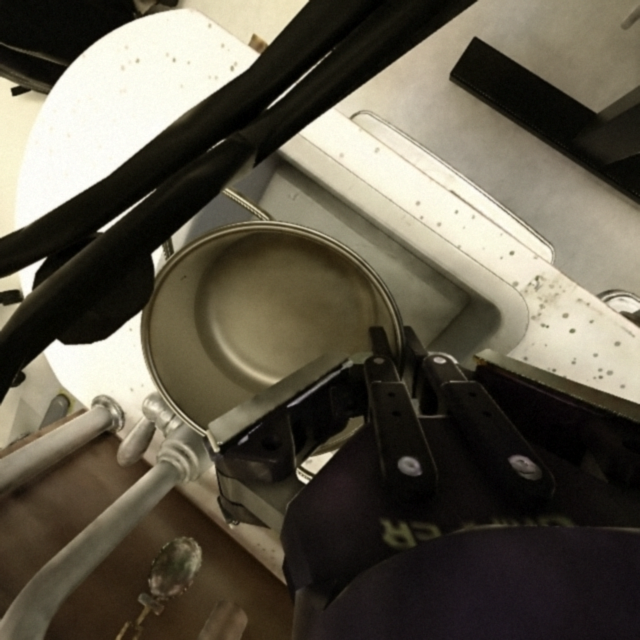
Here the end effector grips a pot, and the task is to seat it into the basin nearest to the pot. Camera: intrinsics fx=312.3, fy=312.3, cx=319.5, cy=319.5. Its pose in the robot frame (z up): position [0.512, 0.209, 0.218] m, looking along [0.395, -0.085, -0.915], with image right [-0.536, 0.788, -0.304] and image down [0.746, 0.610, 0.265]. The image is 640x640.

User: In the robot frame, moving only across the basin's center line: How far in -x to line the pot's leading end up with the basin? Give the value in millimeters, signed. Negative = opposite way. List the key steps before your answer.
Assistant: Move right ≈ 1.2 mm, along [-0.56, 0.83, 0.00]
Move down in the image ≈ -0.3 mm, along [0.83, 0.56, 0.00]
x: 1.2 × -0.56 + -0.3 × 0.83 = -0.9 mm
Answer: 0.9
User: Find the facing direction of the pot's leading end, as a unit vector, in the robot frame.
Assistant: [0.07, -0.25, -0.96]
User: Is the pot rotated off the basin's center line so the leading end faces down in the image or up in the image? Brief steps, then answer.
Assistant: Leading end at (289, 315)
50 mm back along its center line: (275, 348)
If it were straight, that would be at (252, 339)
The difference has a component of 7.8 px down in the image
At about 1.79 px/mm, that's 7.8 / 1.79 = 4.4 mm
Its back end leans asin(4.4 / 50) = 5° that way, so its leading end points up in the image
Answer: Up
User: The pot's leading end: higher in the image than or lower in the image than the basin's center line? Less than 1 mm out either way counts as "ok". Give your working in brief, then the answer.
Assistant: Leading end at (289, 315), basin at (305, 305)
Gap along the axis ≈ 27.9 mm
Pushed straight in, it lands at (303, 306)
Its miss has a component of 0.4 px down in the image
Scale that way ≈ 1.29 px/mm
Offset = 0.4 / 1.29 = 0.3 mm
Answer: ok
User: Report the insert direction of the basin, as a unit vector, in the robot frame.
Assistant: [0.00, 0.00, -1.00]
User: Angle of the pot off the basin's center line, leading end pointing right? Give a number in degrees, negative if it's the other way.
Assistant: -14
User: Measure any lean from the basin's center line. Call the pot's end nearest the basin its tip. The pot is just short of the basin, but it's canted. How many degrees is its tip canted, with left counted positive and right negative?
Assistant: +14°
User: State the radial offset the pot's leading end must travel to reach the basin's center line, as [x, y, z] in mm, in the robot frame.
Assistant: [-0.9, 0.9, 0.0]
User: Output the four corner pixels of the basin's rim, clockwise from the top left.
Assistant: (236, 116), (514, 318), (362, 463), (158, 297)
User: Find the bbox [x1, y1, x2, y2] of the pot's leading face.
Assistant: [213, 237, 366, 381]
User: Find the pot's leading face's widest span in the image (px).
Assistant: 155 px
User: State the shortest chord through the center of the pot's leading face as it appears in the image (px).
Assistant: 142 px
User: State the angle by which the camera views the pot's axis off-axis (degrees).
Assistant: 22°
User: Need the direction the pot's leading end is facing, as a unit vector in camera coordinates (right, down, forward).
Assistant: [0.06, -0.36, 0.93]
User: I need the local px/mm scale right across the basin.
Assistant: 1.2
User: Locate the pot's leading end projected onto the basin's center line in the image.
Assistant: (291, 315)
